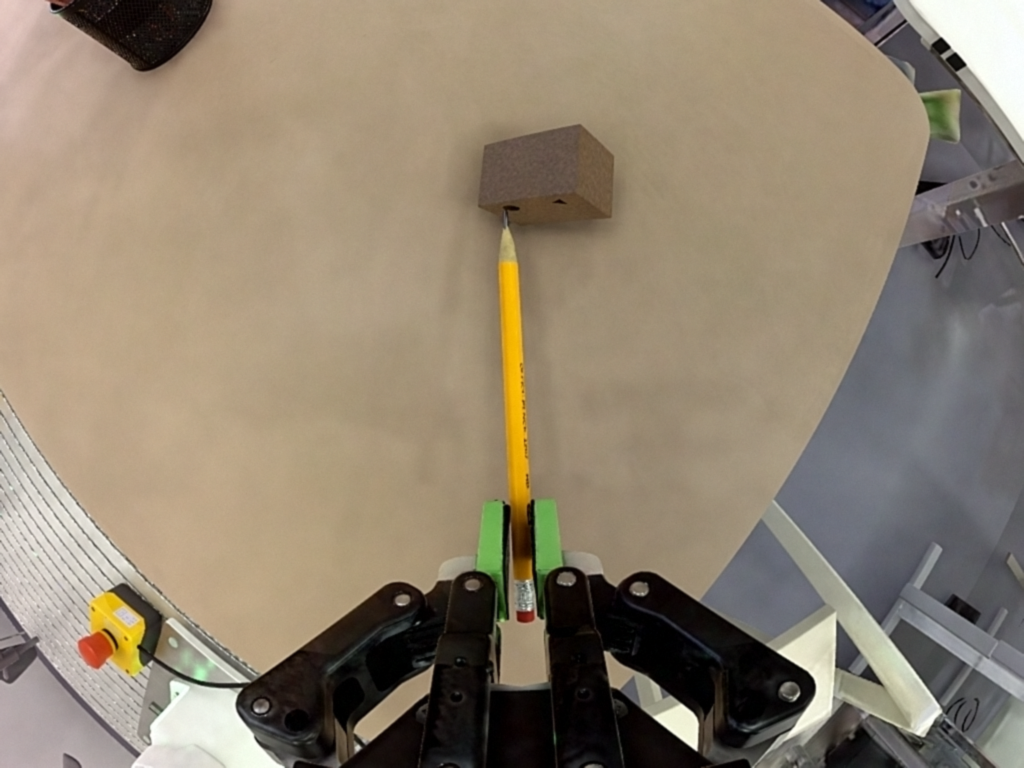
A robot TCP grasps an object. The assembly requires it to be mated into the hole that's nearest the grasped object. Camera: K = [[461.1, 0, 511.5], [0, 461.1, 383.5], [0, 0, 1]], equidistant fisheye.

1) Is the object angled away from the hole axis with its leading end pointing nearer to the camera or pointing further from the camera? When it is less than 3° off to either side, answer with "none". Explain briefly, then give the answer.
If it were straight, the object would be seen about 72° from end-on
It's seen about 58° from end-on
Its rear end leans 72 - 58 = 14° nearer to the camera, so its leading end points further from the camera
Answer: Further

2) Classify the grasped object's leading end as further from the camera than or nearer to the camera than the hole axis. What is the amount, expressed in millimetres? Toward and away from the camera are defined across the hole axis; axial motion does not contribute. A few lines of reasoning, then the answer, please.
Leading end at (505, 209), hole at (511, 208)
Gap along the axis ≈ 0.9 mm
Pushed straight in, it lands at (505, 207)
Its miss has a component of 0.1 px nearer to the camera
Scale that way ≈ 0.71 px/mm
Offset = 0.1 / 0.71 = 0.1 mm
Answer: Nearer, 0.1 mm

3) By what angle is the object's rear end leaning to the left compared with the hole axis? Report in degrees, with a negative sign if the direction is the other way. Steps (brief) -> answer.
Leading end at (505, 209)
50 mm back along its center line: (511, 322)
If it were straight, that would be at (494, 327)
The difference has a component of 15.4 px to the right
At about 2.54 px/mm, that's 15.4 / 2.54 = 6.1 mm
Its rear end leans asin(6.1 / 50) = 7° that way, so its leading end points to the left
Answer: -7

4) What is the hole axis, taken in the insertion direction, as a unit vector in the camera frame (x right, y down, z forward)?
[0.08, -0.99, -0.07]

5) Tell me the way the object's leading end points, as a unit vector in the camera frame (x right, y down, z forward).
[-0.05, -0.98, 0.18]

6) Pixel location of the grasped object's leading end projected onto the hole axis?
(511, 210)

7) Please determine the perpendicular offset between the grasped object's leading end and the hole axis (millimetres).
2.4 mm
